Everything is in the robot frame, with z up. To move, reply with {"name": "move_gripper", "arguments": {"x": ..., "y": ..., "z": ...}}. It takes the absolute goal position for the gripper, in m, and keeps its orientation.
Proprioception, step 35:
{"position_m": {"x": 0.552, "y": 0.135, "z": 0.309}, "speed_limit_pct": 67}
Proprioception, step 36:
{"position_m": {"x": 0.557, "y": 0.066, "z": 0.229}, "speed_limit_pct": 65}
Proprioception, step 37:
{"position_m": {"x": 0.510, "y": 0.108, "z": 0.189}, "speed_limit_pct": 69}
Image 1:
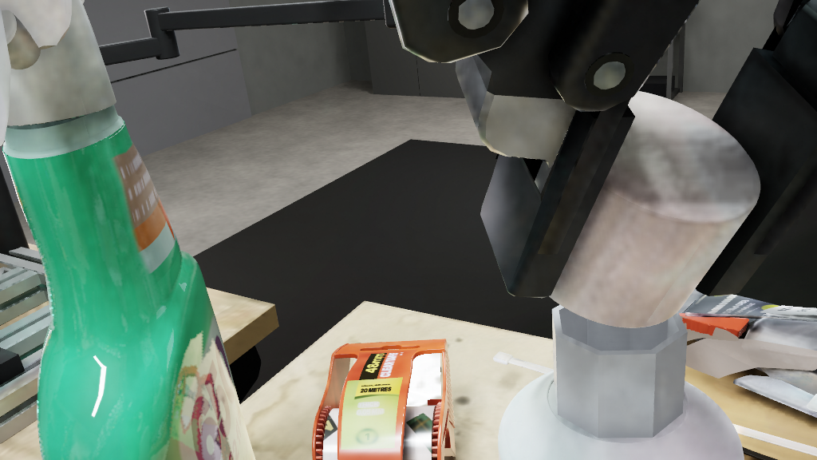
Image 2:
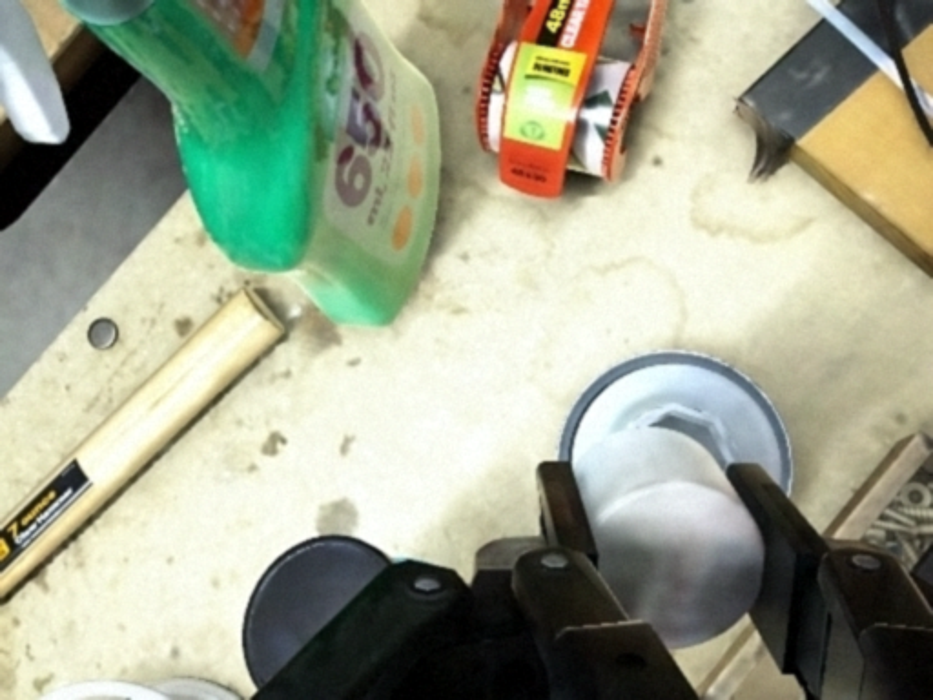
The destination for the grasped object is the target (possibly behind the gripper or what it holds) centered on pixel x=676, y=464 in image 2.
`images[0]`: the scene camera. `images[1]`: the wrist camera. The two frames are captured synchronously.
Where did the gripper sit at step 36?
{"x": 0.557, "y": 0.066, "z": 0.229}

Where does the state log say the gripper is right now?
{"x": 0.510, "y": 0.108, "z": 0.189}
